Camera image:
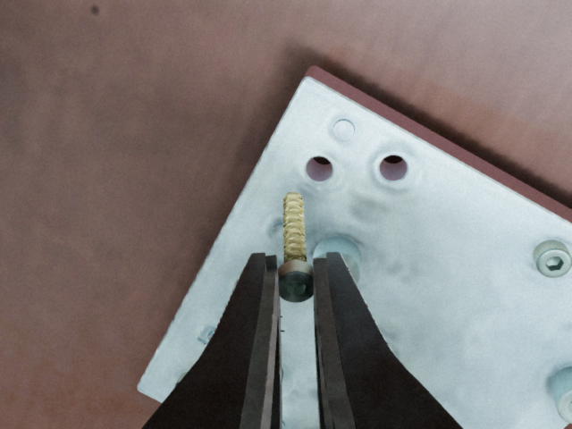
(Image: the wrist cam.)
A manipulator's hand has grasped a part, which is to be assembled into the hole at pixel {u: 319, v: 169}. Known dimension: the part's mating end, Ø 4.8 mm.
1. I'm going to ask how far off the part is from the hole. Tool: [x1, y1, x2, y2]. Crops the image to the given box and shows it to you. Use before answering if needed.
[220, 130, 370, 280]
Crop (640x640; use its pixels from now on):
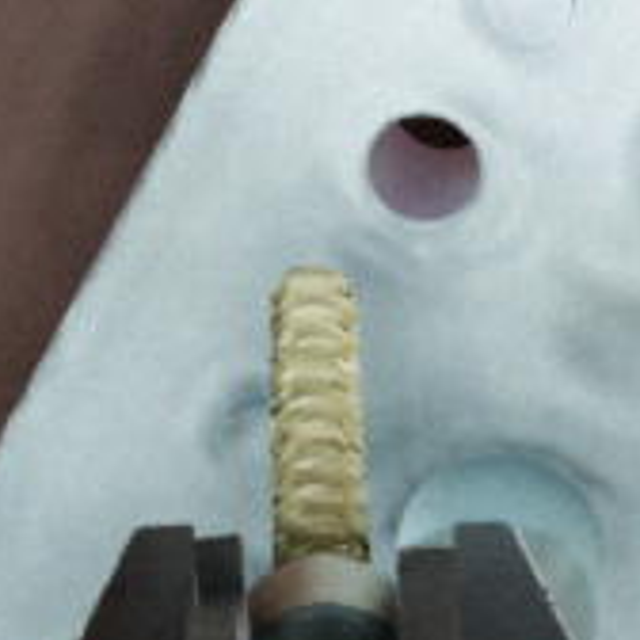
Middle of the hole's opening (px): [422, 171]
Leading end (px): [312, 289]
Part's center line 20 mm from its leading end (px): [319, 495]
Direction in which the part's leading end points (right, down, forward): [-0.01, -0.55, 0.84]
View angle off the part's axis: 32°
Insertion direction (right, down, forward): [0.15, -0.43, 0.89]
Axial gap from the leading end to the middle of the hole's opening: 3.5 mm
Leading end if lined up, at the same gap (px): [416, 194]
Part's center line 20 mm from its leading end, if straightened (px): [255, 449]
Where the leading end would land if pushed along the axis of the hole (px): [320, 265]

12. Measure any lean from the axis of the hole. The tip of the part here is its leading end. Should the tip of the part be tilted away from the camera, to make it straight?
Yes

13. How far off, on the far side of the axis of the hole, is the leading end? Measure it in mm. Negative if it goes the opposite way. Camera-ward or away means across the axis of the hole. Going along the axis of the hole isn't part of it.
7.6

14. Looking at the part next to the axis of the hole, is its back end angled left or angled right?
Right

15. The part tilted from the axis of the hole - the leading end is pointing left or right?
Left
